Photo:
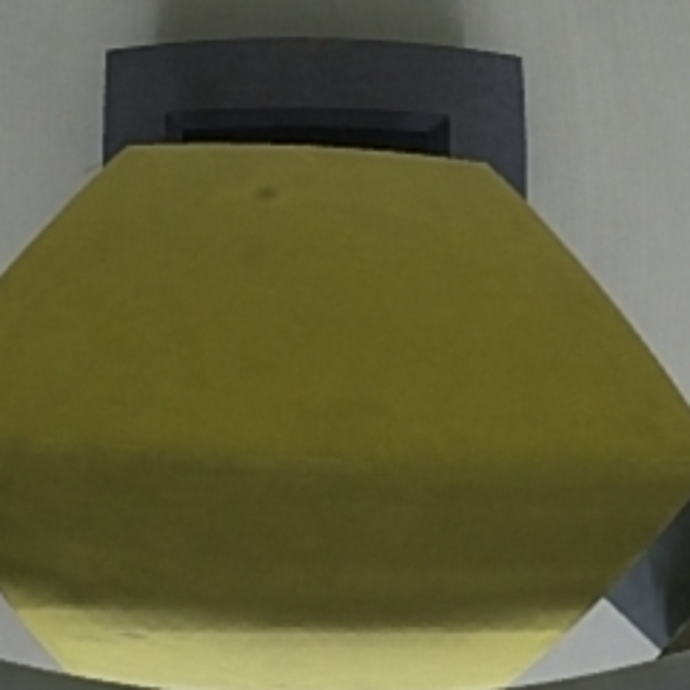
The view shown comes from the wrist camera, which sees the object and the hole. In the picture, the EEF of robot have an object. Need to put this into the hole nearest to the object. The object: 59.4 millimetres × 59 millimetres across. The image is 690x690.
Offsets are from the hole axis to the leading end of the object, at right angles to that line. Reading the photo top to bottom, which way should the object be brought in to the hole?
Toward the top
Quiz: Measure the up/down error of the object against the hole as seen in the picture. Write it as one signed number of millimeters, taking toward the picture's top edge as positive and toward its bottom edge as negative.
-9.8 mm
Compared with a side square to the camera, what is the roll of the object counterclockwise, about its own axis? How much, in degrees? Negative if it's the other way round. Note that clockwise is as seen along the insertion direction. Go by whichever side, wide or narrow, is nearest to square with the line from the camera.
-2.9
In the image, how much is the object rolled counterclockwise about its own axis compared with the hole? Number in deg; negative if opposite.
-2.3
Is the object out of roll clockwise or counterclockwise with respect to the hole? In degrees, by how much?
2.3 degrees clockwise
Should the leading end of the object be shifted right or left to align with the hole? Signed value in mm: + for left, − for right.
-1.7
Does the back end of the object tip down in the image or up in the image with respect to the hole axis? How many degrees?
25.2 degrees down
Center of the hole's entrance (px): x=307, y=249
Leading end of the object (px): x=300, y=304
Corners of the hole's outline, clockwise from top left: x=164, y=111, x=449, y=114, x=441, y=392, x=169, y=389
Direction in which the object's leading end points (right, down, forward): [0.04, -0.63, 0.78]
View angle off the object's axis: 31.9 degrees
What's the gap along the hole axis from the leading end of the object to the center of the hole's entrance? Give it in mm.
Hard to tell from nearly end-on: about 7 to 19 mm. A look from the side would help.
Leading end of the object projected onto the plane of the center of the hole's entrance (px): x=299, y=295
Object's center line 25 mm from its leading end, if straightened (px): x=302, y=325
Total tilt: 25.2 degrees
